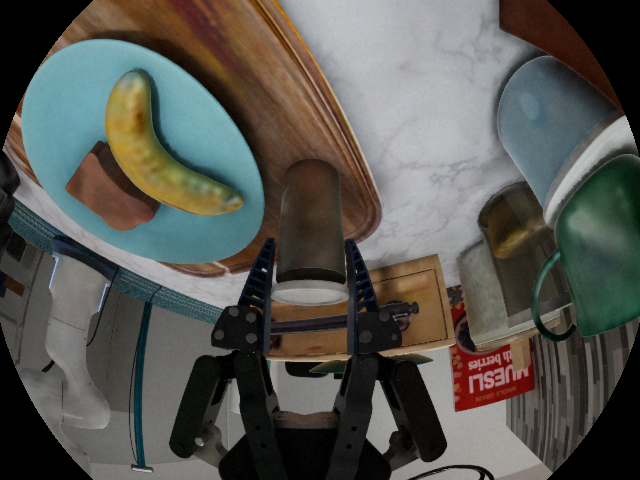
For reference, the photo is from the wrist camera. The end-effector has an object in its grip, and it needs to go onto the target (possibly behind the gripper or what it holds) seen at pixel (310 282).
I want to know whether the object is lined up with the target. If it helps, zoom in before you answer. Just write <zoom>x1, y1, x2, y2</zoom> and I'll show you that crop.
<zoom>270, 220, 400, 350</zoom>
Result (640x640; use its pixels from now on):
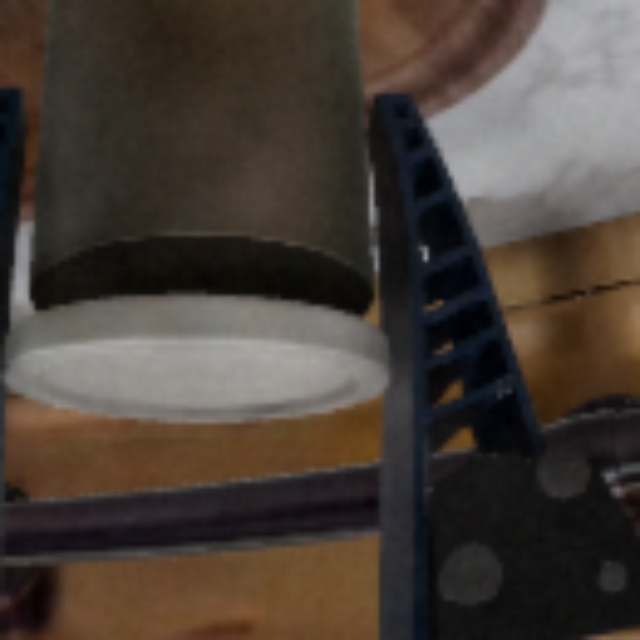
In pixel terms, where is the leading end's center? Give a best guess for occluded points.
[196, 345]
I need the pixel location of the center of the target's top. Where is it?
[201, 306]
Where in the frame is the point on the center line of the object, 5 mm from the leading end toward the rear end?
[195, 390]
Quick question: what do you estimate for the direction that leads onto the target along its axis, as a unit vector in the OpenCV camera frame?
[-0.01, -0.86, 0.51]
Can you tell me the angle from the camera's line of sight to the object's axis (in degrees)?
76
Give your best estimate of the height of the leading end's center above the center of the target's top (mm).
4.6
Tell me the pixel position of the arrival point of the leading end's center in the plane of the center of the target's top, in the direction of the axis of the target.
[196, 306]
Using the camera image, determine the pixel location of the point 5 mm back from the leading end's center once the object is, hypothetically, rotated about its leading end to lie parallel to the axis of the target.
[196, 389]
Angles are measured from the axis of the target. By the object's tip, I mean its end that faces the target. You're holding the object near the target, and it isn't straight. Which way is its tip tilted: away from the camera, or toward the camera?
toward
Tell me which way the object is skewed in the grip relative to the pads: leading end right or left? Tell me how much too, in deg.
0°
